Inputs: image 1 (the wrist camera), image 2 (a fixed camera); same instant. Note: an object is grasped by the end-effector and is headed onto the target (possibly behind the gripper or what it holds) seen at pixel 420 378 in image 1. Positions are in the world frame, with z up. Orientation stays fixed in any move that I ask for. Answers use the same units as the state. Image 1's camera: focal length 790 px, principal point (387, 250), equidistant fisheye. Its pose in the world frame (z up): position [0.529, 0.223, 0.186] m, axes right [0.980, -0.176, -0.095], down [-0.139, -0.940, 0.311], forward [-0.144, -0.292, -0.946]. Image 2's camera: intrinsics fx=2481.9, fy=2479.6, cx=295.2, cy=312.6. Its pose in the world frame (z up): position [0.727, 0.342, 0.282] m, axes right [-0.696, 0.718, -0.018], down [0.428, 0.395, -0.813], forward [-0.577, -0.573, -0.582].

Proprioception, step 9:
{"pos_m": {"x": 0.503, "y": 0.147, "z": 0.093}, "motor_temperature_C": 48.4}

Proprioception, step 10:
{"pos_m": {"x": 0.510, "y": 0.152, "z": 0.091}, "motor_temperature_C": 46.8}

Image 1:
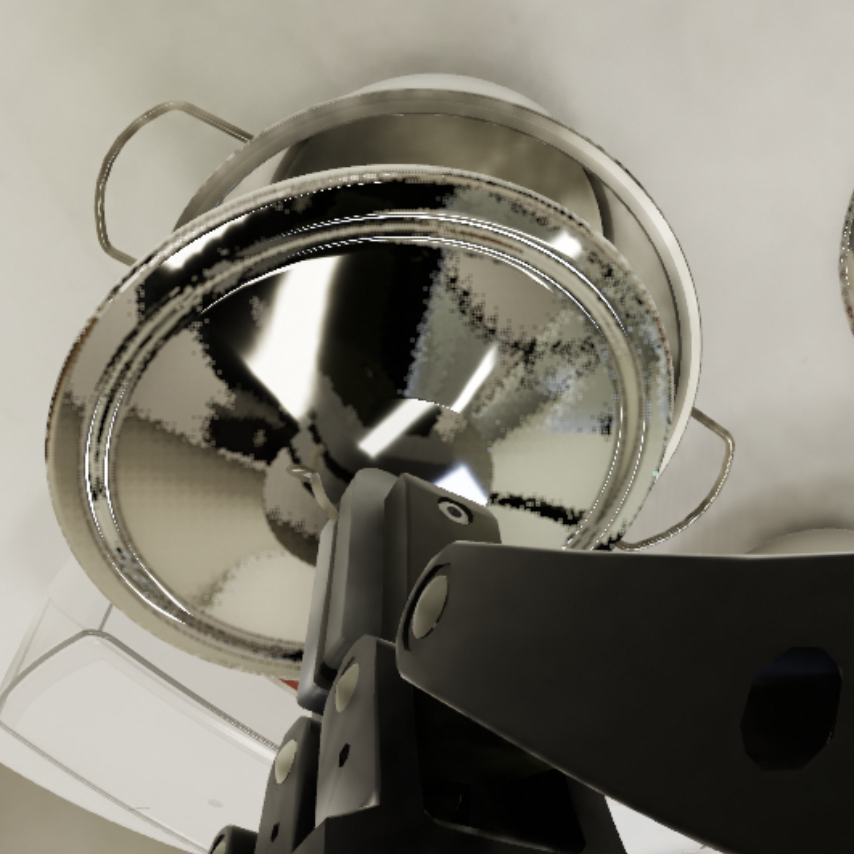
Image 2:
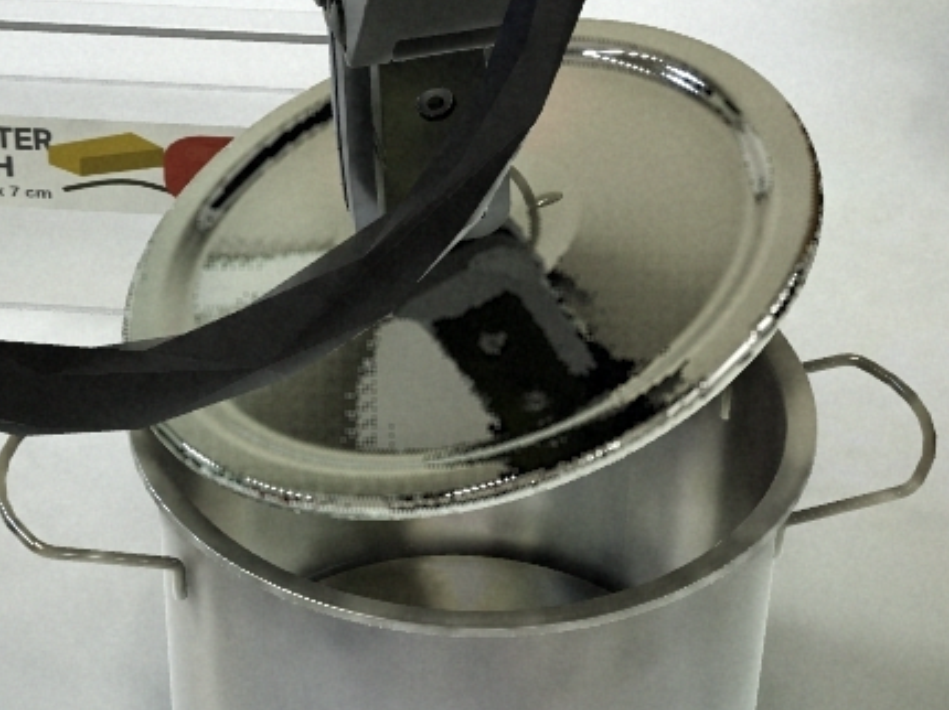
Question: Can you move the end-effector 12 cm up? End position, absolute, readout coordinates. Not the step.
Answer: {"x": 0.510, "y": 0.152, "z": 0.211}
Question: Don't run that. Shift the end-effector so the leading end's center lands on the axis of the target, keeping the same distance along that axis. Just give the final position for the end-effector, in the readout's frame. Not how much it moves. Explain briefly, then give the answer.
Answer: Now at {"x": 0.510, "y": 0.152, "z": 0.091}
Move by {"x": 0.007, "y": 0.008, "z": 0.000}
x: 0.510 + 0.007 = 0.517
y: 0.152 + 0.008 = 0.160
z: 0.091 + 0.000 = 0.091
Answer: {"x": 0.517, "y": 0.160, "z": 0.091}
